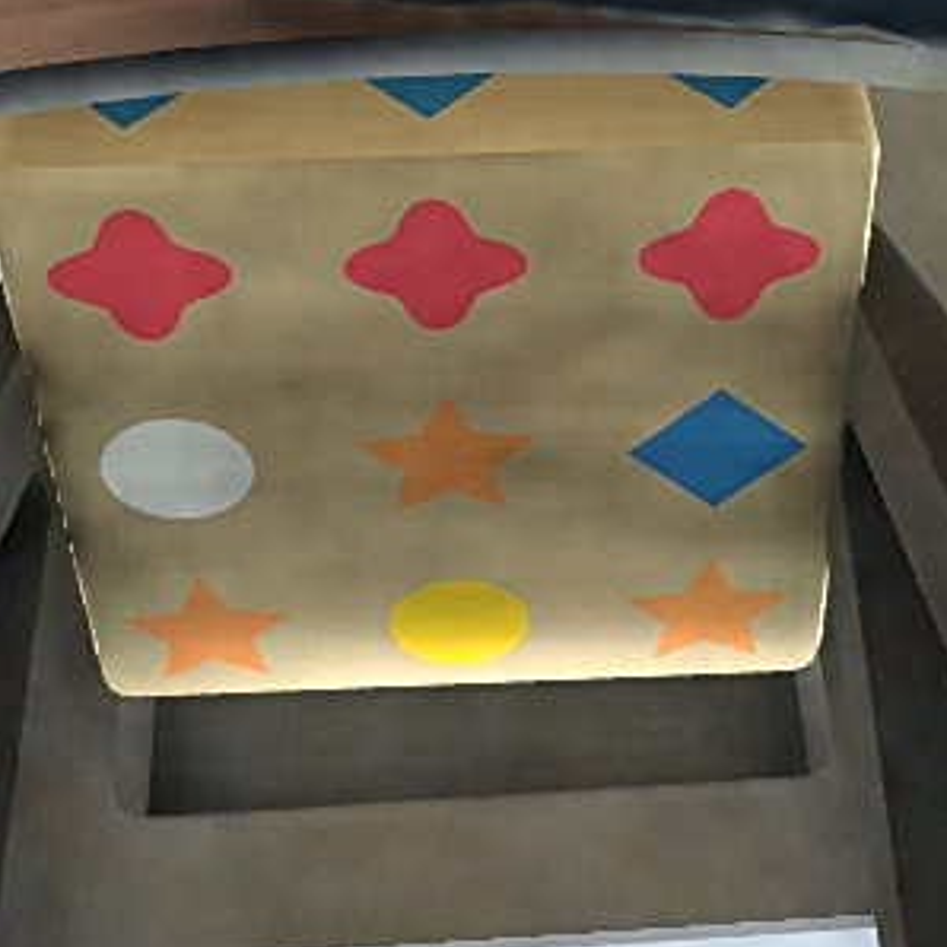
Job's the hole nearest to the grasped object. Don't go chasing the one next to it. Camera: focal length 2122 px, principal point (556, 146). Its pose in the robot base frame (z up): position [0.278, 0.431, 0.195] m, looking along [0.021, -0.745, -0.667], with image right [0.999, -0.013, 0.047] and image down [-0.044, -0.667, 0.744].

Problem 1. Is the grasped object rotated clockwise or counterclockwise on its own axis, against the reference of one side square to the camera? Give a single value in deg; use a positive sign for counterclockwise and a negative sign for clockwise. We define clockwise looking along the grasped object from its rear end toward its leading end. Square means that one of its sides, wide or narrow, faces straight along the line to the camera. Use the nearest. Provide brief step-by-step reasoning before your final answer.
Across its leading end, its midline runs from (144, 435) to (775, 412)
Square to the camera, that would run from (143, 444) to (774, 403)
So it's rolled about 2° clockwise
Final answer: -2
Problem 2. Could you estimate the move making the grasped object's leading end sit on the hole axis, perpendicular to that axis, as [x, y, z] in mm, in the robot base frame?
[-0.1, 0.0, 3.1]
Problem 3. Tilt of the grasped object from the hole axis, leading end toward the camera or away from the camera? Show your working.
If it were straight, the grasped object would be seen about 35° from end-on
It's seen about 42° from end-on
Its rear end leans 42 - 35 = 7° away from the camera, so its leading end points toward the camera
Final answer: toward
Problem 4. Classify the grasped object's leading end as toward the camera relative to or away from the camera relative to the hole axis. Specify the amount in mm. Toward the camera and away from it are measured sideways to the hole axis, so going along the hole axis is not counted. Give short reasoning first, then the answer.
Leading end at (461, 424), hole at (464, 487)
Gap along the axis ≈ 5.3 mm
Pushed straight in, it lands at (464, 458)
Its miss has a component of 29.5 px away from the camera
Scale that way ≈ 9.51 px/mm
Offset = 29.5 / 9.51 = 3.1 mm
Final answer: away, 3.1 mm
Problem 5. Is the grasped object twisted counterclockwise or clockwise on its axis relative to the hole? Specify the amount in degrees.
clockwise, 1 degree
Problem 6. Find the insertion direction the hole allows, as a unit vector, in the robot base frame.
[0.00, -1.00, 0.00]
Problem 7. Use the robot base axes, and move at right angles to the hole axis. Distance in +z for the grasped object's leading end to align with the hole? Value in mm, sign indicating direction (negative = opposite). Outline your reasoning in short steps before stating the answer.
Move right ≈ -0.2 mm, along [1.00, 0.00, -0.05]
Move away from the camera ≈ -3.1 mm, along [-0.05, 0.00, -1.00]
z: -0.2 × -0.05 + -3.1 × -1.0 = 3.1 mm
Final answer: 3.1
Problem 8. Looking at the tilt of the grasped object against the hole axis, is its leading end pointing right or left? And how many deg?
left, 1 degree
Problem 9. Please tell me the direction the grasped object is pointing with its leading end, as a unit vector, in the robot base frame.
[-0.01, -0.99, 0.12]
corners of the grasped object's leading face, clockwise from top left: (174, 219), (742, 199), (817, 678), (107, 706)
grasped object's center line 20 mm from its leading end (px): (451, 259)
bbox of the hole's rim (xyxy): [109, 219, 838, 820]
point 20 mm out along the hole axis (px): (453, 353)
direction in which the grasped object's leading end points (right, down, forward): [0.01, 0.75, 0.66]
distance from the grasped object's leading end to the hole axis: 3.1 mm
